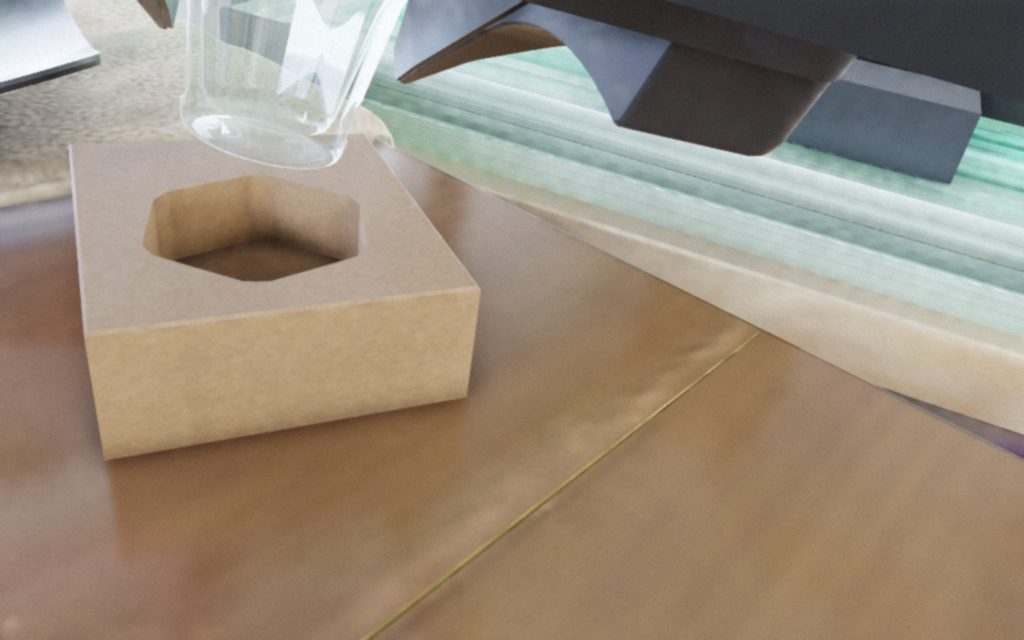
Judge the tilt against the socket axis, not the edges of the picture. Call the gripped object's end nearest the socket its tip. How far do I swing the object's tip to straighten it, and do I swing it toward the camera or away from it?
4.7°, away from the camera

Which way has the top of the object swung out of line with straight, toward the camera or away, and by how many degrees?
Away from the camera, 4.7°

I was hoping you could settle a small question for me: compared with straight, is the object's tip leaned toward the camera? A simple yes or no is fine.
Yes

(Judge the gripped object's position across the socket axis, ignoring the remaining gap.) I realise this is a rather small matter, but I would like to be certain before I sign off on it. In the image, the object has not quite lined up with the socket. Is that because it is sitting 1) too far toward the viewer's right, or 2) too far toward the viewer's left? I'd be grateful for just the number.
1

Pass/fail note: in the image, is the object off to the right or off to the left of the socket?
Off to the right

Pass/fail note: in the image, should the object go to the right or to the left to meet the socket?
To the left

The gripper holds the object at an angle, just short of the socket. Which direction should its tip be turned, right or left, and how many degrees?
Right, 12.6 degrees

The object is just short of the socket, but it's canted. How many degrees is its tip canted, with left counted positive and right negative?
+12.6°

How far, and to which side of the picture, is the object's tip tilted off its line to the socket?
12.6° to the left

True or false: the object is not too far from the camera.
False

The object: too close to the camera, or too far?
Too far

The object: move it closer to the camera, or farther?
Closer
